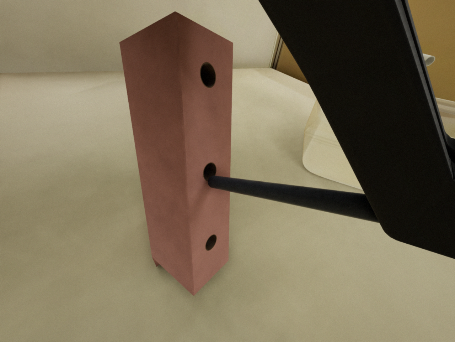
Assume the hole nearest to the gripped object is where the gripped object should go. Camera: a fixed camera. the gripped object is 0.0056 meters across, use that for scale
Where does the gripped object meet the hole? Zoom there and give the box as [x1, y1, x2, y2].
[170, 140, 270, 240]
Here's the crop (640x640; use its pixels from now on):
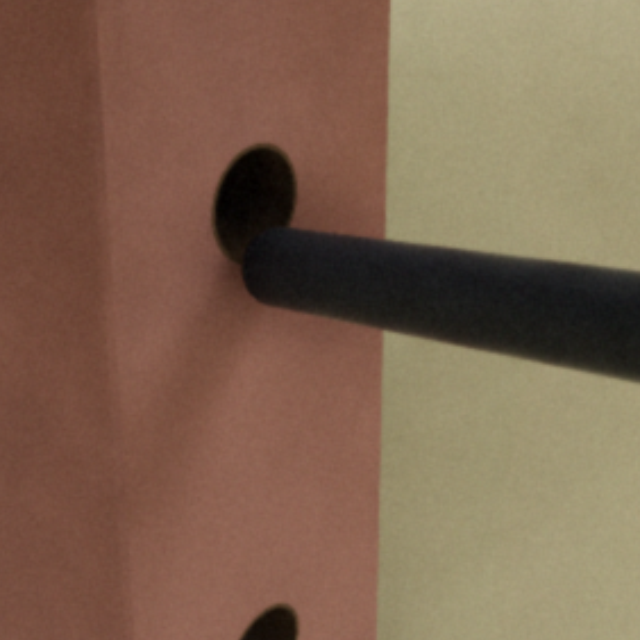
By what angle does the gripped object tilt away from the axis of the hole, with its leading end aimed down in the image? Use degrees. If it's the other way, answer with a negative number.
6
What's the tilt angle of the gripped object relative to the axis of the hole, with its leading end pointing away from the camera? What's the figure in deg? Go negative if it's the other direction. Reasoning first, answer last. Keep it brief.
If it were straight, the gripped object would be seen about 51° from end-on
It's seen about 38° from end-on
Its tail end leans 51 - 38 = 13° towards the camera, so its leading end points away from the camera
Final answer: 13
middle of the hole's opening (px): (256, 203)
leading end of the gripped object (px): (271, 265)
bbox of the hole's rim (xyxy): [215, 148, 293, 258]
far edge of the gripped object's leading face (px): (301, 273)
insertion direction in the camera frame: [-0.79, -0.20, 0.58]
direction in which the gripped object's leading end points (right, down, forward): [-0.67, -0.06, 0.74]
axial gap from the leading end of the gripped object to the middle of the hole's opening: 2.4 mm
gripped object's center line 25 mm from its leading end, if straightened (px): (594, 371)
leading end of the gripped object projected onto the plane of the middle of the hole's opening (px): (247, 257)
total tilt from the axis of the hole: 14°
